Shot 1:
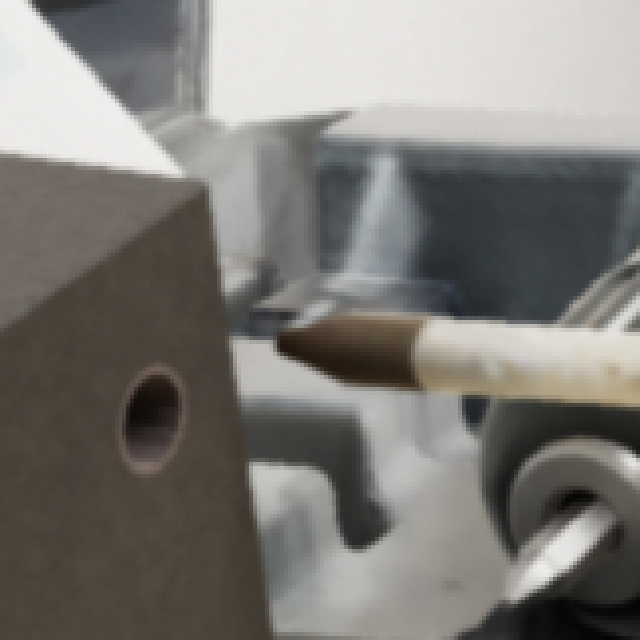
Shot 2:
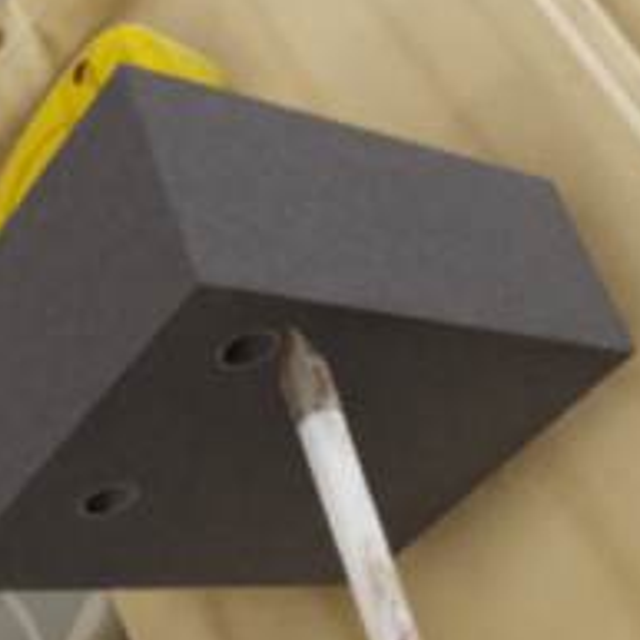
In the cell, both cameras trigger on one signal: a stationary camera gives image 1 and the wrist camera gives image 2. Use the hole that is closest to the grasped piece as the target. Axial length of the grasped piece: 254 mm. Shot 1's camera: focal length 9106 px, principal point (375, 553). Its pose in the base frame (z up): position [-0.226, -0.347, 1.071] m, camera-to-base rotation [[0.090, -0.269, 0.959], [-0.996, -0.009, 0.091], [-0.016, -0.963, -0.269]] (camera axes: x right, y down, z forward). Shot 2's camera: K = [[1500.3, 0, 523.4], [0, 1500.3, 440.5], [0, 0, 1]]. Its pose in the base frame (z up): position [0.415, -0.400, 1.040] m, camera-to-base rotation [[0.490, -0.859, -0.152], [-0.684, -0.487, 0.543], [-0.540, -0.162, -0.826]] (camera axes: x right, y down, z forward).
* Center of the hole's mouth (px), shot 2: (248, 349)
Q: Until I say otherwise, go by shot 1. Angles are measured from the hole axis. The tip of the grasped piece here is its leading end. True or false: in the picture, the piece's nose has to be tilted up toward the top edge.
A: True
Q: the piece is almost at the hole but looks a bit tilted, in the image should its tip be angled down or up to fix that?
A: its tip should be angled up.
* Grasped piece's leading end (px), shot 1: (279, 343)
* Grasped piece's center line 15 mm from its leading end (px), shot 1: (462, 353)
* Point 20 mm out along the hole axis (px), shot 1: (392, 456)
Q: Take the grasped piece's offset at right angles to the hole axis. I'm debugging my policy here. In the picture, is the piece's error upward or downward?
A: Upward
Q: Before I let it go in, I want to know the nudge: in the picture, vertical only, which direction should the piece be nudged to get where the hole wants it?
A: Down
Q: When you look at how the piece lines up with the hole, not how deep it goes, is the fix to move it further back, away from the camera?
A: No
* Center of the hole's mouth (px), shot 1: (152, 419)
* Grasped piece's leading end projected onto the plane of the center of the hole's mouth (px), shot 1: (224, 335)
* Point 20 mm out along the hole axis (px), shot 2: (299, 490)
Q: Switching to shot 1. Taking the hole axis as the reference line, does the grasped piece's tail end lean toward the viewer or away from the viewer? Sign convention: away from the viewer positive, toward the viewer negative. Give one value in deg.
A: 1
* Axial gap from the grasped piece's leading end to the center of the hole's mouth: 5 mm
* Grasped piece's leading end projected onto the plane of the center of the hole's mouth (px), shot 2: (276, 299)
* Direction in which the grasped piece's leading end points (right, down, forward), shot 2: [-0.36, -0.80, 0.47]
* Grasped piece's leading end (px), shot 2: (289, 332)
